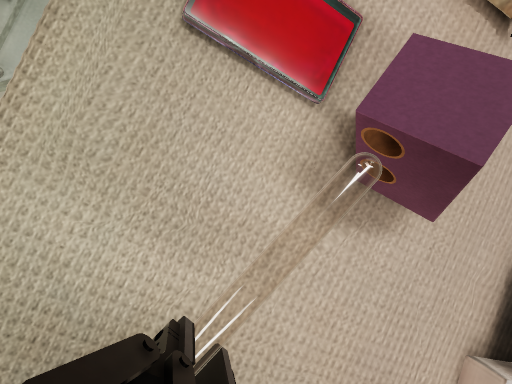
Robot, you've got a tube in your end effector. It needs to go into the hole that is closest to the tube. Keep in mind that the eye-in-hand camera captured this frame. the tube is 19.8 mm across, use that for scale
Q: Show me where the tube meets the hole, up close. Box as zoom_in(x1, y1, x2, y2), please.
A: zoom_in(280, 100, 450, 270)
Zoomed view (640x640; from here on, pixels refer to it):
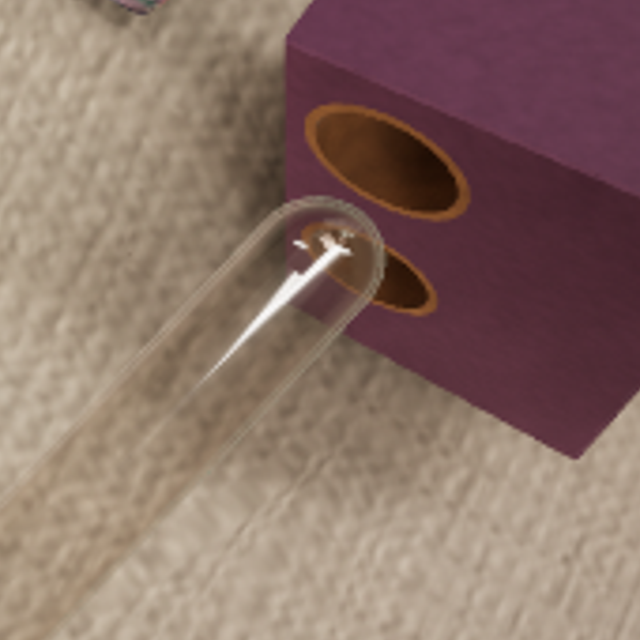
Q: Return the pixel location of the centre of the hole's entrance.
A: (383, 163)
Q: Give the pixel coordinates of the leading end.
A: (357, 216)
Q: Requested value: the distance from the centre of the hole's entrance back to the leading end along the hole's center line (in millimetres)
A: 12.7 mm
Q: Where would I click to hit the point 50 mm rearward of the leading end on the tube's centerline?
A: (139, 447)
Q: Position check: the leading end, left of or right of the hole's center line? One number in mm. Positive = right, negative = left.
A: 1.5
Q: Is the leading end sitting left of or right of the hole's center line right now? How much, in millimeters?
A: Right, 1.5 mm
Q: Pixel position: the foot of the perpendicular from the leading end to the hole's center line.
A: (339, 224)
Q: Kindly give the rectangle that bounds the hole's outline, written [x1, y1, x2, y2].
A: [314, 112, 458, 213]
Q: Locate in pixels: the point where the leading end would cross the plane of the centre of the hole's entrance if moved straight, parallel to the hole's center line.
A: (403, 153)
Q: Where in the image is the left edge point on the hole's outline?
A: (316, 123)
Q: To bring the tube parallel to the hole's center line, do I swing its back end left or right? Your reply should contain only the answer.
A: Right
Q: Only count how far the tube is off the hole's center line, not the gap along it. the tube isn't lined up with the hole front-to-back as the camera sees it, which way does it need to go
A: back, away from the camera
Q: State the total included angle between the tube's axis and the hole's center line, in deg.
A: 7 degrees
